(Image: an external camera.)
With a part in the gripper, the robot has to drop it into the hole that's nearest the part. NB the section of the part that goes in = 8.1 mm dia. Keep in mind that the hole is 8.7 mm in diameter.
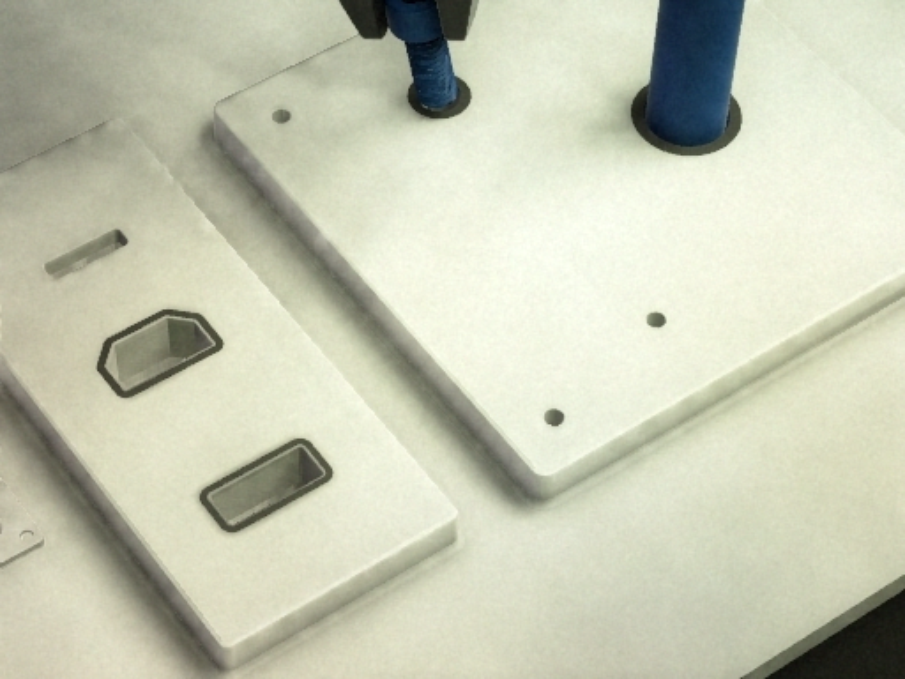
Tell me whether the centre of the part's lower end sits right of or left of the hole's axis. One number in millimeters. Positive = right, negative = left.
-0.3
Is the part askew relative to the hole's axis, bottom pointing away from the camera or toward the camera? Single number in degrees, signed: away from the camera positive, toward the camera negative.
-1
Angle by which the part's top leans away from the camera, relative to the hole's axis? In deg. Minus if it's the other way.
1
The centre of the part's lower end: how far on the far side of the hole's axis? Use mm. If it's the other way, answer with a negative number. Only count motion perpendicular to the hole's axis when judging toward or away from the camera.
-1.8
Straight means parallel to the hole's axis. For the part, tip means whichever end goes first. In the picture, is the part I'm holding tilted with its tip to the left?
No
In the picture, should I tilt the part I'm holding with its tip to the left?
Yes
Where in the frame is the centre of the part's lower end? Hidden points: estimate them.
(437, 95)
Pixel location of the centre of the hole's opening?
(439, 95)
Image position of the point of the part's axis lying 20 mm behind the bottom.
(421, 22)
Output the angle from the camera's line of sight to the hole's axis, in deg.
44°
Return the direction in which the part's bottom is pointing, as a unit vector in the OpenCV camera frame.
[0.15, 0.64, 0.76]
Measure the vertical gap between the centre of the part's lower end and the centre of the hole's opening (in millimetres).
1.8 mm
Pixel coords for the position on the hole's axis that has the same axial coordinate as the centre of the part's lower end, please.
(439, 89)
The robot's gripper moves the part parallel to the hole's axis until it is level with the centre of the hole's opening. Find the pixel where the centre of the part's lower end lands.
(437, 101)
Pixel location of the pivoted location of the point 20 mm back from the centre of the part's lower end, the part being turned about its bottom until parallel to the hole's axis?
(440, 23)
